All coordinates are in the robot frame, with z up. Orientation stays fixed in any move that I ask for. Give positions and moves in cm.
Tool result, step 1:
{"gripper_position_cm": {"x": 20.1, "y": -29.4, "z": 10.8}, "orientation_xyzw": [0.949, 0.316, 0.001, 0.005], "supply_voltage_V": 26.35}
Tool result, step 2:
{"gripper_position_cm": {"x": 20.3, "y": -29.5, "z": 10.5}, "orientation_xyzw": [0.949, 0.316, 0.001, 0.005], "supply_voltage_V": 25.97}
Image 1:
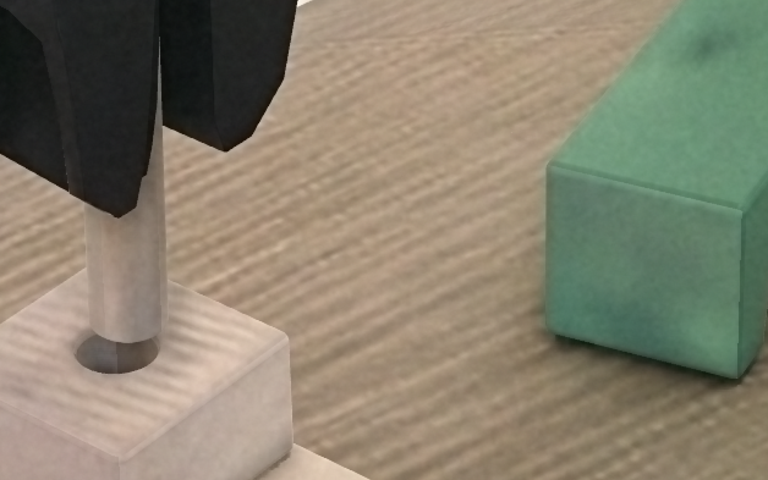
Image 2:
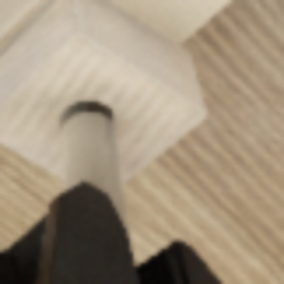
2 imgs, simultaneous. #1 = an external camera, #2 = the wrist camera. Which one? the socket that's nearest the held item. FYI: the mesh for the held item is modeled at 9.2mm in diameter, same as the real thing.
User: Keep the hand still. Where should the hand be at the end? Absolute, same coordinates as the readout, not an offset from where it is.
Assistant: {"x": 20.3, "y": -29.5, "z": 10.5}

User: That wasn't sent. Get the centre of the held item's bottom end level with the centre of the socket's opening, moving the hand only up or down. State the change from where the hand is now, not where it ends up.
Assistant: {"x": 0.0, "y": 0.0, "z": -0.3}

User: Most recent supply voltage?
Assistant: 25.97 V
